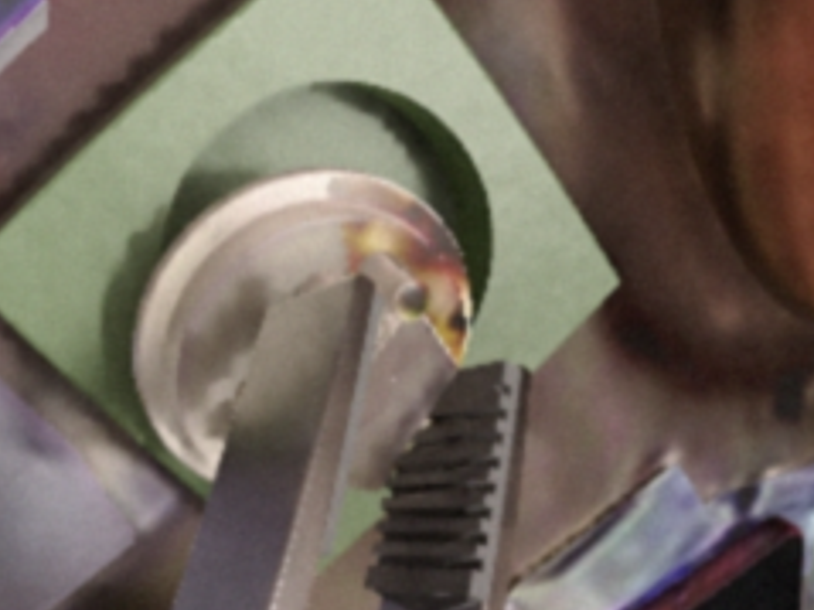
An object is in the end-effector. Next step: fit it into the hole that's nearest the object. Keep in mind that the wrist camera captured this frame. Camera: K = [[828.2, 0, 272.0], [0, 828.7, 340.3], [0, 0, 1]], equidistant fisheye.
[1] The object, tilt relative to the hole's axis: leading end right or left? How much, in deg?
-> Left, 3°
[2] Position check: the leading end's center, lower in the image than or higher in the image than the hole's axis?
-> Lower
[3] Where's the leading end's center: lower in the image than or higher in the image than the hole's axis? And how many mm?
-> Lower, 13.2 mm
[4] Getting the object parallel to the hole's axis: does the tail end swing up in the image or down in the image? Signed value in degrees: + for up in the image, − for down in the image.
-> 8
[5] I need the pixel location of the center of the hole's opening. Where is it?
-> (338, 260)
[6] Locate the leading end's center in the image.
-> (306, 337)
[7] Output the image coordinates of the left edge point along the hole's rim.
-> (160, 271)
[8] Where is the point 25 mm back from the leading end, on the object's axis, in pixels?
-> (357, 400)
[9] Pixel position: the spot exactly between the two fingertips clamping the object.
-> (402, 343)
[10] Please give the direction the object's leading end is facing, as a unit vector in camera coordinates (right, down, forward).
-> [-0.31, -0.42, 0.85]
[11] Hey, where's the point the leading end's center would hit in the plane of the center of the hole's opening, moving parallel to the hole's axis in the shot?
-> (296, 327)
